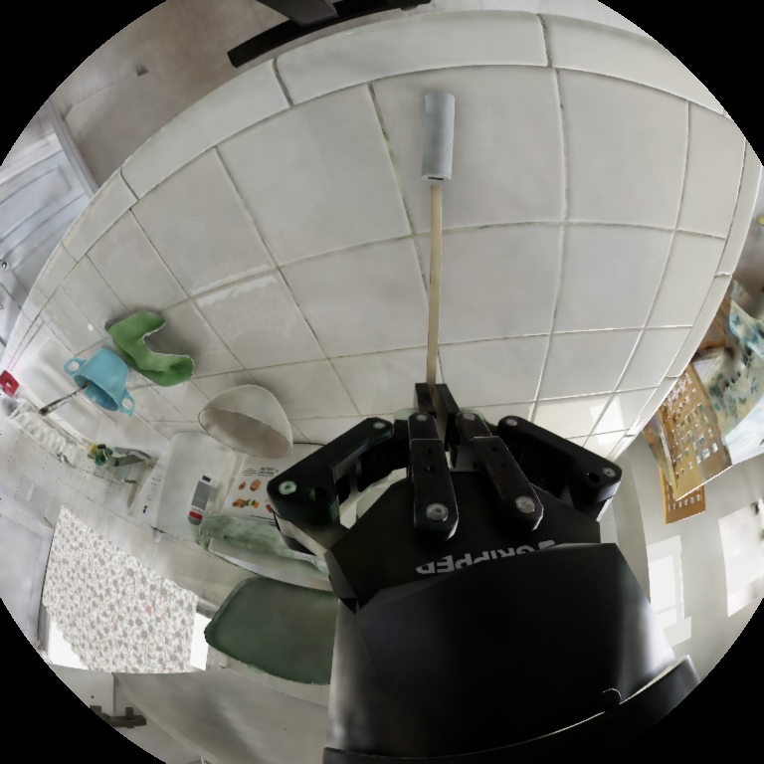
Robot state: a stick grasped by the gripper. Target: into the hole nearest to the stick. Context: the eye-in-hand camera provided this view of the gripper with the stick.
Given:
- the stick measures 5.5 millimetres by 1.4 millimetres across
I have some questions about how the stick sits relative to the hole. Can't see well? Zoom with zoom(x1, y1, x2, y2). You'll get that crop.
zoom(390, 150, 490, 250)
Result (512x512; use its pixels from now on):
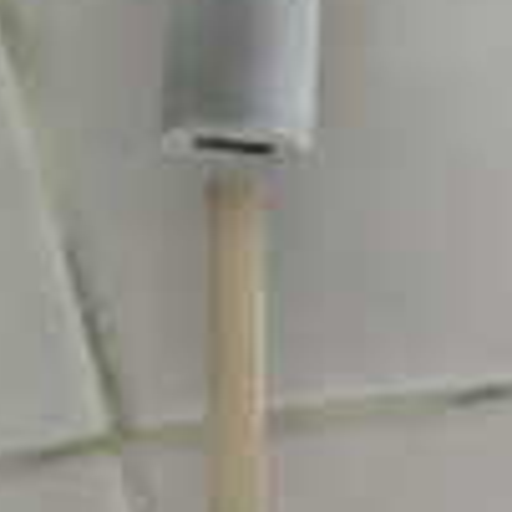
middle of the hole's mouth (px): (233, 146)

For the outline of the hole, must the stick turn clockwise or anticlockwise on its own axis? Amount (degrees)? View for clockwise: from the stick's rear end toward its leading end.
Hard to tell from this view: somewhere between 19 degrees clockwise and 25 degrees anticlockwise. I'd look again from closer, or from another side.
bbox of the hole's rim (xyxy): [191, 136, 276, 155]
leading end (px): (232, 183)
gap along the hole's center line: 3 mm

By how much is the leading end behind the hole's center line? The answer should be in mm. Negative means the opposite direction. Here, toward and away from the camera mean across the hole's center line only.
4

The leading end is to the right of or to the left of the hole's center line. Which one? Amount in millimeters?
0 mm

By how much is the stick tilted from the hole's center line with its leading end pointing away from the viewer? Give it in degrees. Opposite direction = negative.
2
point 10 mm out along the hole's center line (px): (226, 239)

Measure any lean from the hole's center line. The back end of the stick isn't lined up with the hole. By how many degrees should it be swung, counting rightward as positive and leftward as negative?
-4°
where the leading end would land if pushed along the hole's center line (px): (234, 155)
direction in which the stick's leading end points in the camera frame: [0.00, -0.94, -0.35]
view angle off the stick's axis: 73 degrees
